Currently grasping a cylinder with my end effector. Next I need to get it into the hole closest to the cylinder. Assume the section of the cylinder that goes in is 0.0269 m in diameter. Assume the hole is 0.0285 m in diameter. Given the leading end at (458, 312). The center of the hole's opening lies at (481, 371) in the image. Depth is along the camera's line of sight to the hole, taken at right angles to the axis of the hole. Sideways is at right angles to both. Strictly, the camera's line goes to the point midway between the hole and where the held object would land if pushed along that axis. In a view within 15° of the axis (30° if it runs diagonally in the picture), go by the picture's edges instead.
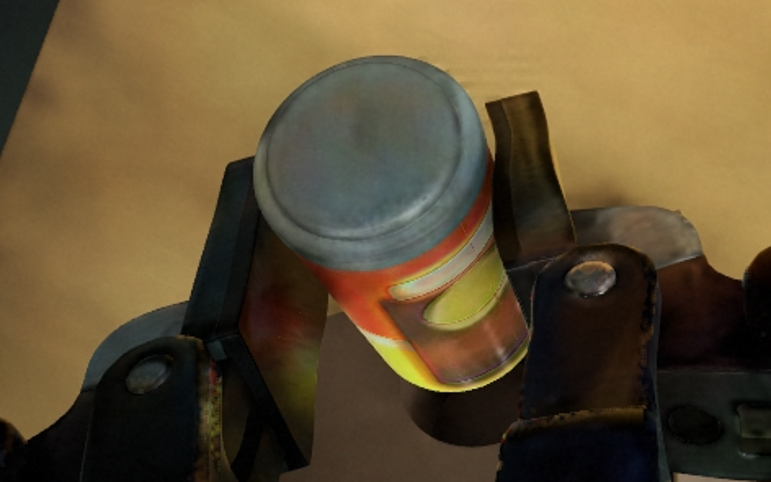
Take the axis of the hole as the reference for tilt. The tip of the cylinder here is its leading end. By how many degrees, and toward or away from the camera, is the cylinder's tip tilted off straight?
11 degrees, away from the camera.
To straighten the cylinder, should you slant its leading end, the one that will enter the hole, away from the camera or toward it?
toward
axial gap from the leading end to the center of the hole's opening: 17.3 mm
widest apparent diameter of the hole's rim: 170 px
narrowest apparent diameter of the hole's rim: 140 px
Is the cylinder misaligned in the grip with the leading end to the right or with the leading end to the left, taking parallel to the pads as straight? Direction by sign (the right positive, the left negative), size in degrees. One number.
1
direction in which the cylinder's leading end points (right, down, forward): [0.17, 0.36, 0.91]
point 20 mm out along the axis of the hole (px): (453, 305)
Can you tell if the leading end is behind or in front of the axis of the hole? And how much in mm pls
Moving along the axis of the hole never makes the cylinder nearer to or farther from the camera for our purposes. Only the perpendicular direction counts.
behind, 0.4 mm
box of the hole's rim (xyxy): [400, 301, 565, 446]
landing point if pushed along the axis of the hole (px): (482, 368)
